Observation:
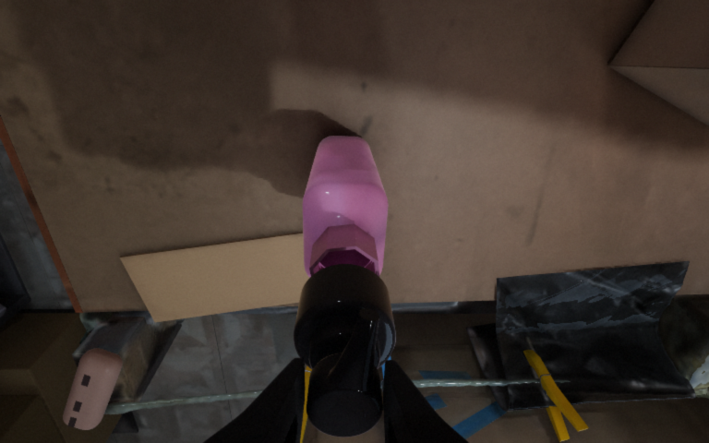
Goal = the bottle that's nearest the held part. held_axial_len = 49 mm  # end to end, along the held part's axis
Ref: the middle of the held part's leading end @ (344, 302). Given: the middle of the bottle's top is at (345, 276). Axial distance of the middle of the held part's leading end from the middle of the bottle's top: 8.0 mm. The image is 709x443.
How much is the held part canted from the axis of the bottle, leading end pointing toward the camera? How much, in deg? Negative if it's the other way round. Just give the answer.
-1

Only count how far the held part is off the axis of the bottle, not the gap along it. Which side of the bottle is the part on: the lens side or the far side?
the far side
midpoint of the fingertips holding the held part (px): (344, 376)
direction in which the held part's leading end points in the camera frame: [-0.02, -0.42, 0.91]
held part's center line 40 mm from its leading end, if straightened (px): (345, 388)
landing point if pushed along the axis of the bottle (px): (344, 289)
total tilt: 2°
